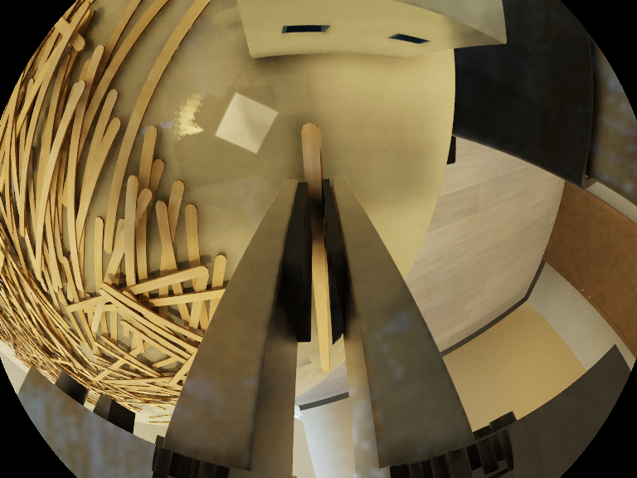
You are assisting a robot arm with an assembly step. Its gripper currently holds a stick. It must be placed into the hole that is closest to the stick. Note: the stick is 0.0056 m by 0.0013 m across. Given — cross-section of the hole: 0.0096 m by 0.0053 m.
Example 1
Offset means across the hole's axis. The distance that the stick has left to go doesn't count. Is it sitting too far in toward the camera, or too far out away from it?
Too far out away from it

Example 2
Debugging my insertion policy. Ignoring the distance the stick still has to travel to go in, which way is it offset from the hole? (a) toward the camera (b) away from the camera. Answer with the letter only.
b

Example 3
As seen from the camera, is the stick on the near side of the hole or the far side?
far
